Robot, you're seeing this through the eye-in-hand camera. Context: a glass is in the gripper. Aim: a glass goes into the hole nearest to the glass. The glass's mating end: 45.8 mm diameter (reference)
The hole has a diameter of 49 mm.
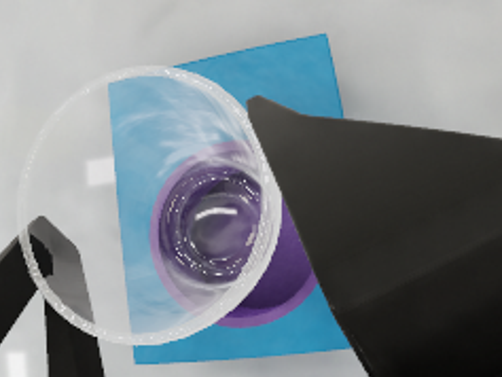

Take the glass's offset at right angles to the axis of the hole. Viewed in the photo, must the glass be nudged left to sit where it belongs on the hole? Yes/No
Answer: No
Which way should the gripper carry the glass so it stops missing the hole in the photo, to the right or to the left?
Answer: It should carry it to the right.
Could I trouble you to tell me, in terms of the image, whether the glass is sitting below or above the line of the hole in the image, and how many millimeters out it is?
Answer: Above, 2.0 mm
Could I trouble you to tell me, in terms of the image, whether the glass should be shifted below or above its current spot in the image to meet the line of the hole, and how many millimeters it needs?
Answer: Below, 2.0 mm
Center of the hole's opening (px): [236, 233]
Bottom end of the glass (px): [218, 225]
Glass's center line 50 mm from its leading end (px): [148, 204]
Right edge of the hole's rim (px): [321, 231]
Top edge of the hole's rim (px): [235, 149]
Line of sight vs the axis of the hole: 14 degrees
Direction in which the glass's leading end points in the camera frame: [0.33, 0.08, 0.94]
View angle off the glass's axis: 17 degrees
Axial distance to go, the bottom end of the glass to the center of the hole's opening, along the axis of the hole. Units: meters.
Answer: Can't tell exactly from nearly end-on: about 0.0000 to 0.0100 m. A look from the side would settle it.
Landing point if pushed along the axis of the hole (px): [220, 226]
